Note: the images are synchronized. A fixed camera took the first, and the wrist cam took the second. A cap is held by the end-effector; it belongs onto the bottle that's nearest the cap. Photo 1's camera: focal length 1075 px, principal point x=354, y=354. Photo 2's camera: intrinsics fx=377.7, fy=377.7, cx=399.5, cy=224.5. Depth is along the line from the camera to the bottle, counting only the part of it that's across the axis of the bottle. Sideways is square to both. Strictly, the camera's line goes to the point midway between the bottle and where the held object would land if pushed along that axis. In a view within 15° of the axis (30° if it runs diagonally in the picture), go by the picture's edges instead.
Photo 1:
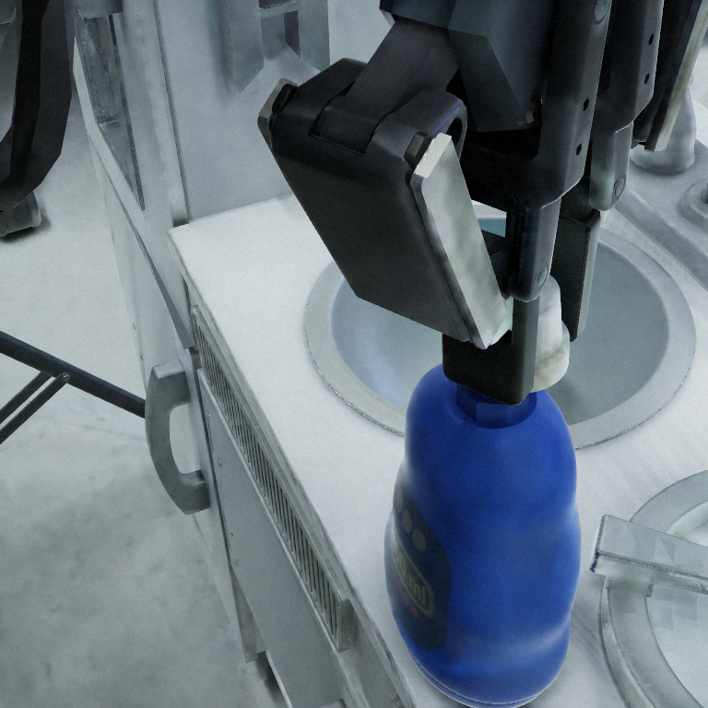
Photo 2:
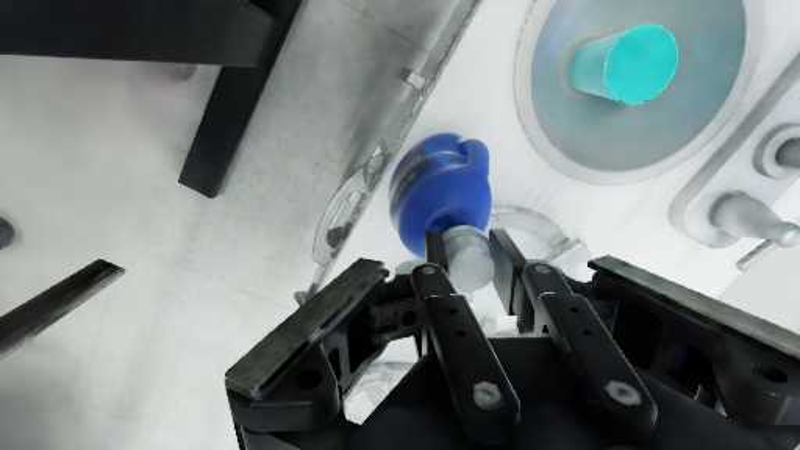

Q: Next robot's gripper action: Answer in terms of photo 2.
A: Tilt the cap's rear end 4° farther from the camera, pivoting on its leading end. Shift the cap 3.3 mm left and 5.6 mm closer to the camera. Then slide it straight on.
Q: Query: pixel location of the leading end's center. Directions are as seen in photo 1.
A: x=519, y=361
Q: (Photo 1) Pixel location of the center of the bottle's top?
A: x=494, y=378
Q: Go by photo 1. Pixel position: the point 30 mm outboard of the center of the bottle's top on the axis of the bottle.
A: x=501, y=286
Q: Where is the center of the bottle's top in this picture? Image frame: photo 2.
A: x=450, y=238
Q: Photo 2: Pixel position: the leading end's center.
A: x=462, y=249
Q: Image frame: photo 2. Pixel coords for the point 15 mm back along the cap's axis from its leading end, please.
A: x=468, y=262
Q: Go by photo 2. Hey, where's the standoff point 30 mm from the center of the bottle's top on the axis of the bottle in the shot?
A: x=461, y=269
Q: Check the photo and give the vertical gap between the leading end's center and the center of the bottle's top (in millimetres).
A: 4.1
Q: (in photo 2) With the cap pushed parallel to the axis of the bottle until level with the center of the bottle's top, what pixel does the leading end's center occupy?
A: x=461, y=245
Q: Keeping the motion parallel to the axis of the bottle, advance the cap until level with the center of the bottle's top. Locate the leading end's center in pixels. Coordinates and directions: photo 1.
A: x=517, y=373
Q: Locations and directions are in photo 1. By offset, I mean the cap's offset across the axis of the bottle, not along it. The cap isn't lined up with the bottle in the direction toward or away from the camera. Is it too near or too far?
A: Too far
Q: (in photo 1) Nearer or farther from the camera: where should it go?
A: nearer
